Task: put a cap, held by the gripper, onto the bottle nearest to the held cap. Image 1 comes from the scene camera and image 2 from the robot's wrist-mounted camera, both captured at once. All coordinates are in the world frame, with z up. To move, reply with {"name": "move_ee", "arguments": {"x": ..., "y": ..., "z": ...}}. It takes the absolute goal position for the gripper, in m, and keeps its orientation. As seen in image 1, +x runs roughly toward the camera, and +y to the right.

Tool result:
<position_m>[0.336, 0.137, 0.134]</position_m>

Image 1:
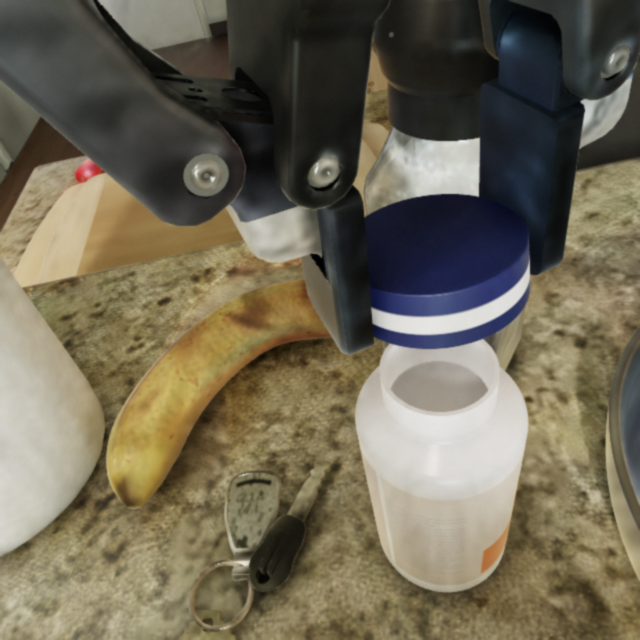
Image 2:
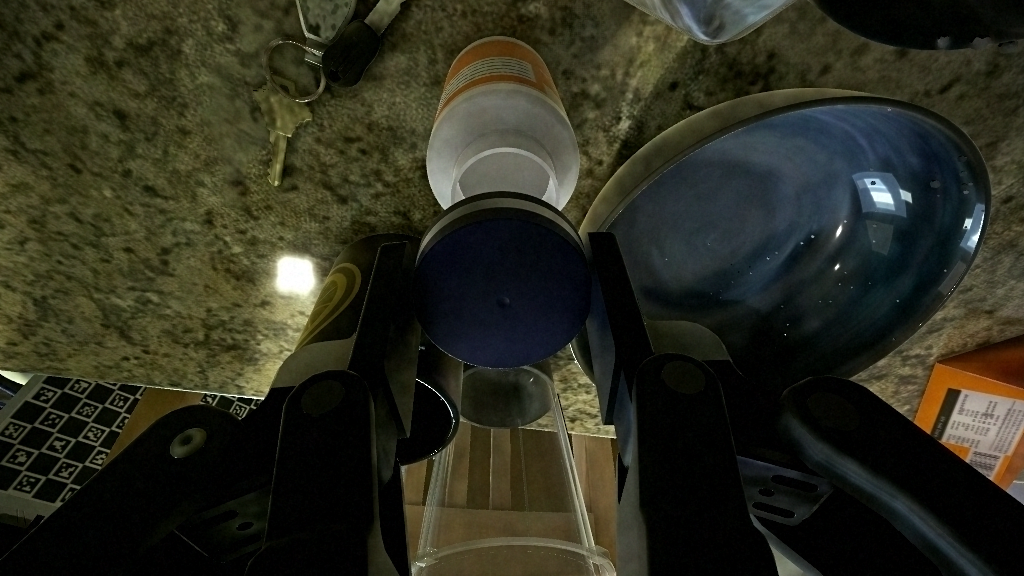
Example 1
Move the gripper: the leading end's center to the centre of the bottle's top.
{"name": "move_ee", "arguments": {"x": 0.333, "y": 0.138, "z": 0.103}}

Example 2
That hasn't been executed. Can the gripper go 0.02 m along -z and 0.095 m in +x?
{"name": "move_ee", "arguments": {"x": 0.431, "y": 0.137, "z": 0.114}}
